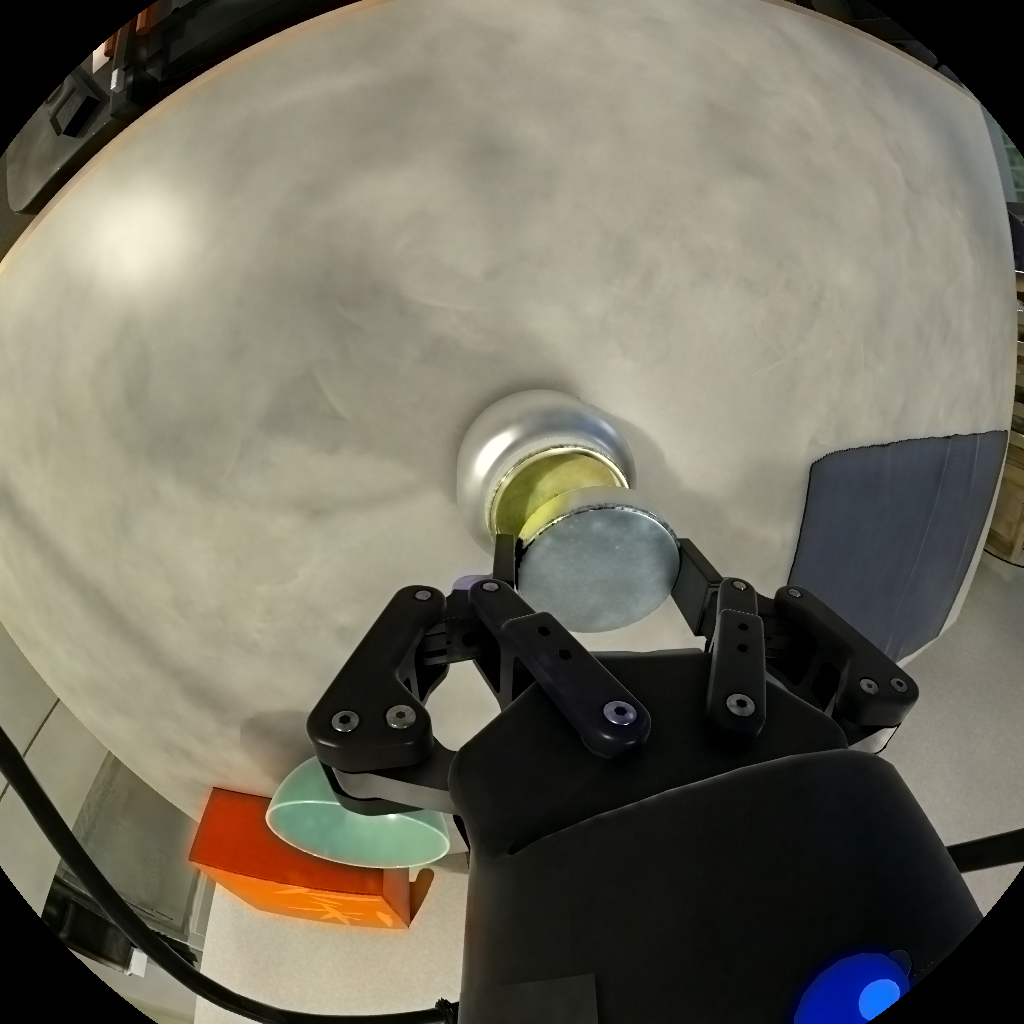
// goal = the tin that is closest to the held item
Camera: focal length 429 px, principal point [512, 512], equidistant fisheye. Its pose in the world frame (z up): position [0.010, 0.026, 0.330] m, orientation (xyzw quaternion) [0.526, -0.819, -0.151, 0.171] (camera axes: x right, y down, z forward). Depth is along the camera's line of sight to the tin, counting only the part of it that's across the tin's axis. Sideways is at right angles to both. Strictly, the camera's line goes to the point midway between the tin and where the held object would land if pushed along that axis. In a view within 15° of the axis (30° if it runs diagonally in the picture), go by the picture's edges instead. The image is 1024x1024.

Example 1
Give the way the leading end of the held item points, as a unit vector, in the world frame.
[0.06, -0.18, -0.98]
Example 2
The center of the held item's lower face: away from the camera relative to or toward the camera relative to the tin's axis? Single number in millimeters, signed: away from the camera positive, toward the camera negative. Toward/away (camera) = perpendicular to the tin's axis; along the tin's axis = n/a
+17.1
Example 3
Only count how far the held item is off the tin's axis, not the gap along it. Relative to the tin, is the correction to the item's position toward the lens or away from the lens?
Toward the lens
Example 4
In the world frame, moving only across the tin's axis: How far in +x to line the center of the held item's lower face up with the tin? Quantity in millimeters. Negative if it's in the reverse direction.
+16.6
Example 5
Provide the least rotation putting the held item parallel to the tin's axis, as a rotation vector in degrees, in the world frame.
[10, 4, 0]
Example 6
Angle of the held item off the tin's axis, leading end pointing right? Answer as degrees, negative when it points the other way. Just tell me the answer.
+10.7
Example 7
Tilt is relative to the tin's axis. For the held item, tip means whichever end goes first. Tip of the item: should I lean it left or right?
Left.
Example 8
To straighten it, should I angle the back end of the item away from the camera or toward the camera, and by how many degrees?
Toward the camera, 2.7 degrees
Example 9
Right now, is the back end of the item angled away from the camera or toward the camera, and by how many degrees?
Away from the camera, 2.7 degrees
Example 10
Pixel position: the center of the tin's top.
[563, 517]
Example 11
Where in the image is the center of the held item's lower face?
[595, 555]
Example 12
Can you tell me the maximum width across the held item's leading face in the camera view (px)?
161 px
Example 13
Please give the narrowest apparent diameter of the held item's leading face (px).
125 px
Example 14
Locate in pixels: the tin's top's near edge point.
[528, 454]
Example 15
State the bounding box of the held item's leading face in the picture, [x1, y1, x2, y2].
[514, 484, 673, 611]
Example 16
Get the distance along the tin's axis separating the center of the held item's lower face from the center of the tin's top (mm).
8.6 mm
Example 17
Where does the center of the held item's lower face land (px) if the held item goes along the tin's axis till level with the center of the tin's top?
[589, 544]
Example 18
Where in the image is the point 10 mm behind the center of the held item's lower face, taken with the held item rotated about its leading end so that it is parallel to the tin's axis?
[603, 569]
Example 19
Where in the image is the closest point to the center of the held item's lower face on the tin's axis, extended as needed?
[568, 527]
